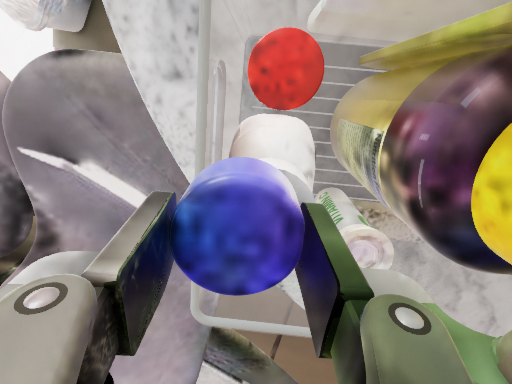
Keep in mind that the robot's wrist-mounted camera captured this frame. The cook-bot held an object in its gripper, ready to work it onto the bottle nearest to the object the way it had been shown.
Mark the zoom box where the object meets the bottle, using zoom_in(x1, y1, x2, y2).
zoom_in(180, 50, 420, 290)
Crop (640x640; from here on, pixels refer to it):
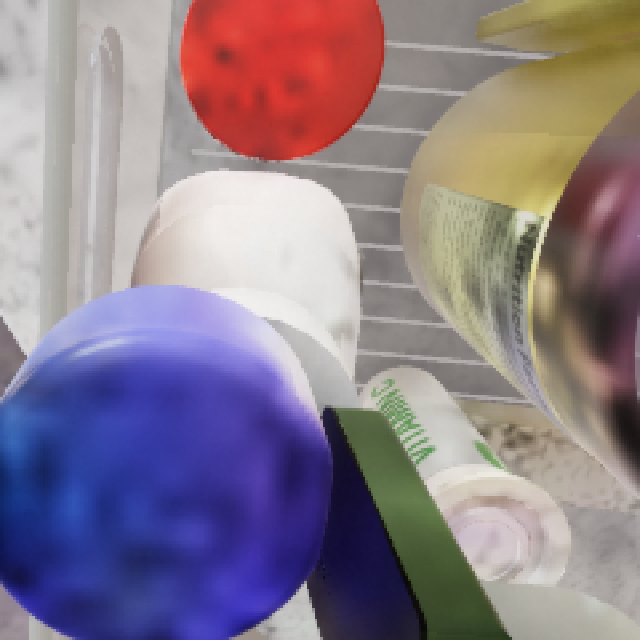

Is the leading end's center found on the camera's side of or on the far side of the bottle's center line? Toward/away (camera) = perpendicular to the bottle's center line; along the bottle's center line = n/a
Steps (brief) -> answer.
Leading end at [161, 438], bottle at [232, 448]
Gap along the axis ≈ 5.2 mm
Pushed straight on, it lands at [165, 422]
Its miss has a component of 16.5 px towards the camera
Scale that way ≈ 7.02 px/mm
Offset = 16.5 / 7.02 = 2.4 mm
Answer: camera's side

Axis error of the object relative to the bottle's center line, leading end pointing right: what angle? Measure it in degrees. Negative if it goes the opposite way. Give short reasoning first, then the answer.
Leading end at [161, 438]
10 mm back along its center line: [157, 481]
If it were straight, that would be at [152, 474]
The difference has a component of 5.8 px right
At about 8.96 px/mm, that's 5.8 / 8.96 = 0.6 mm
Its back end leans asin(0.6 / 10) = 3° that way, so its leading end points left
Answer: -3

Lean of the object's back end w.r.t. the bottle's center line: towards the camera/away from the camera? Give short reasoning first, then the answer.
If it were straight, the object would be seen about 24° from end-on
It's seen about 29° from end-on
Its back end leans 29 - 24 = 5° away from the camera, so its leading end points towards the camera
Answer: away

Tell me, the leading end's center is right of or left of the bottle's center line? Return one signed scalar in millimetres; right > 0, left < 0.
-9.1

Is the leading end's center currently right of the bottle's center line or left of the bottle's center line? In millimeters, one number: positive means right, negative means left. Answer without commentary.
-9.1
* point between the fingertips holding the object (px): [158, 462]
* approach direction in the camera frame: [0.05, -0.32, 0.95]
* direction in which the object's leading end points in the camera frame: [-0.01, -0.41, 0.91]
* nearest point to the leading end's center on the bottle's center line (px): [231, 465]
